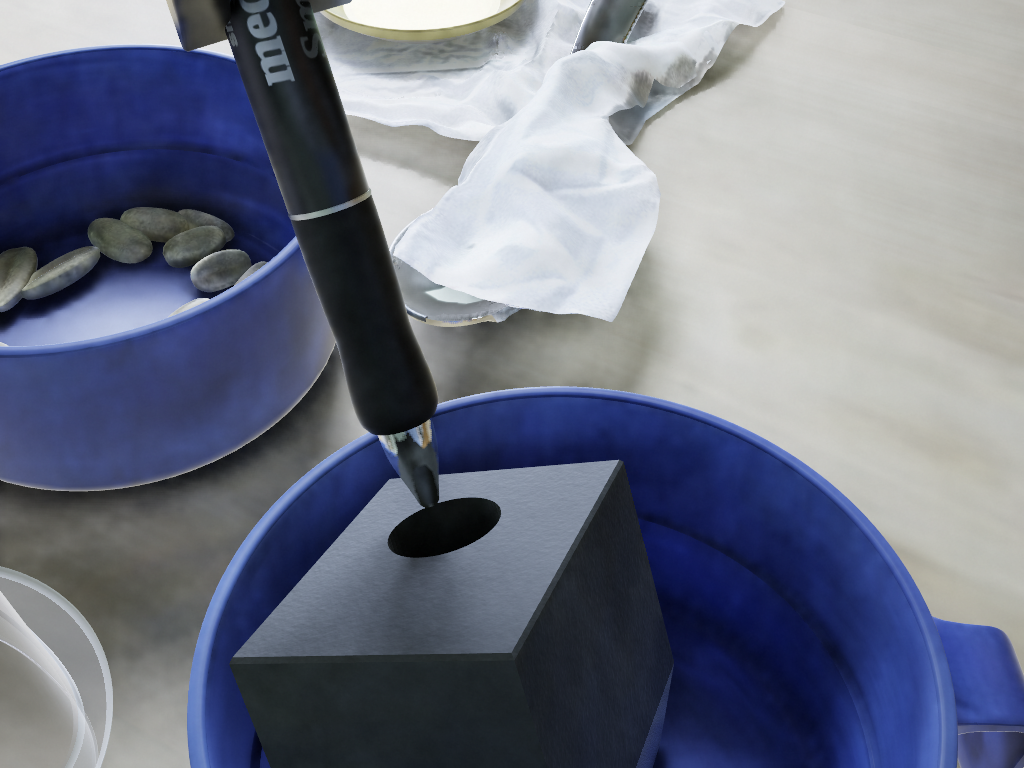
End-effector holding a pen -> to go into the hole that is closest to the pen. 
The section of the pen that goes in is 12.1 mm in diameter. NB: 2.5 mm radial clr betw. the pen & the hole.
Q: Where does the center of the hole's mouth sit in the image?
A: [444, 526]
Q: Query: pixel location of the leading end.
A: [430, 503]
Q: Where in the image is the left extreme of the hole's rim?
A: [387, 544]
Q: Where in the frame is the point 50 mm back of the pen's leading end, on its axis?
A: [321, 178]
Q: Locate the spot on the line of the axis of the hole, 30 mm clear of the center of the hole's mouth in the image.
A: [384, 335]
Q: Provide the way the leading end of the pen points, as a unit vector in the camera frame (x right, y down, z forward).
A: [0.27, 0.90, 0.35]
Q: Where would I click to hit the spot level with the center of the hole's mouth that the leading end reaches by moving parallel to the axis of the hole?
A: [434, 517]
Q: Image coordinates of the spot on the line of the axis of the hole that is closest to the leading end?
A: [439, 512]
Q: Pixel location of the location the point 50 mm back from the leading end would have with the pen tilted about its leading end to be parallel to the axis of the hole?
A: [326, 175]
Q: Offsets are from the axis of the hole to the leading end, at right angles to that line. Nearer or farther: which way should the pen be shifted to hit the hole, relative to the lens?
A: Nearer
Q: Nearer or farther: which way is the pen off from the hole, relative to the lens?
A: Farther
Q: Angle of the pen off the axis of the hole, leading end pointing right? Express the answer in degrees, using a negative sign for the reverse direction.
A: 1
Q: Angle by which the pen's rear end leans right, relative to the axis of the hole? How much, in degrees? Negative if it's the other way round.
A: -1
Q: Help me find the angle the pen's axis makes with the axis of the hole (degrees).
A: 1°
